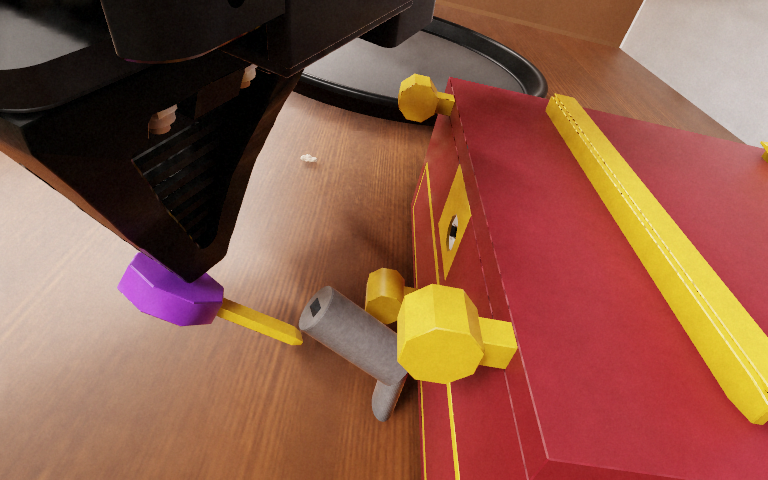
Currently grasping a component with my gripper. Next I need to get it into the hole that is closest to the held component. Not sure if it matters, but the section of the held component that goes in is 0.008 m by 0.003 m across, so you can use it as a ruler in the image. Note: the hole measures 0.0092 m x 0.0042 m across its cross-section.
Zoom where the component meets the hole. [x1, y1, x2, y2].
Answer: [180, 240, 360, 420]
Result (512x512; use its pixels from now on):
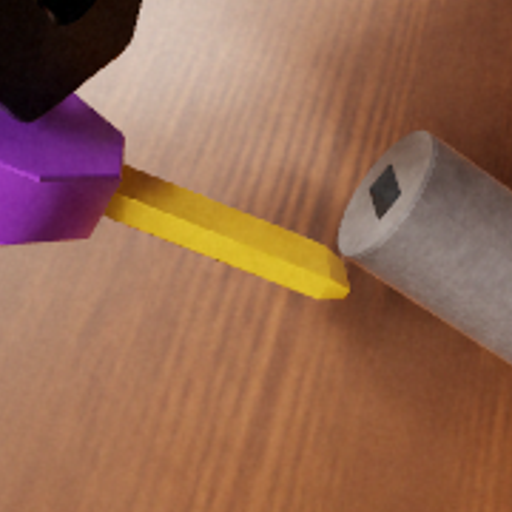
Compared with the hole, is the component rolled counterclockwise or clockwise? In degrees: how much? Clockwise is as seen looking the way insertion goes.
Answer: Counterclockwise, 1°
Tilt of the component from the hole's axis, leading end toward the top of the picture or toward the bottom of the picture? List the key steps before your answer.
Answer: Leading end at (345, 281)
30 mm back along its center line: (85, 177)
If it were straight, that would be at (114, 133)
The difference has a component of 54.3 px toward the bottom of the picture
At about 10.21 px/mm, that's 54.3 / 10.21 = 5.3 mm
Its rear end leans asin(5.3 / 30) = 10° that way, so its leading end points toward the top of the picture
Final answer: Up
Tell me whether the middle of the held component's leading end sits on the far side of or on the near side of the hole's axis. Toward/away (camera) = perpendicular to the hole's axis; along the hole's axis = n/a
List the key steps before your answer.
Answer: Leading end at (345, 281), hole at (384, 191)
Gap along the axis ≈ 0.5 mm
Pushed straight in, it lands at (348, 283)
Its miss has a component of 21.5 px to the near side
Scale that way ≈ 3.2 px/mm
Offset = 21.5 / 3.2 = 6.7 mm
Final answer: Near side
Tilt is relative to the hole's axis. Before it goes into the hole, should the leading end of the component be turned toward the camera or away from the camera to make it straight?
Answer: away
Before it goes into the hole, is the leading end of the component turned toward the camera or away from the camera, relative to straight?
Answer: toward
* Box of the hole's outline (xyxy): [368, 162, 401, 222]
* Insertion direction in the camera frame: [0.72, 0.58, 0.38]
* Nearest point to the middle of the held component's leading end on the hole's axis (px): (381, 189)
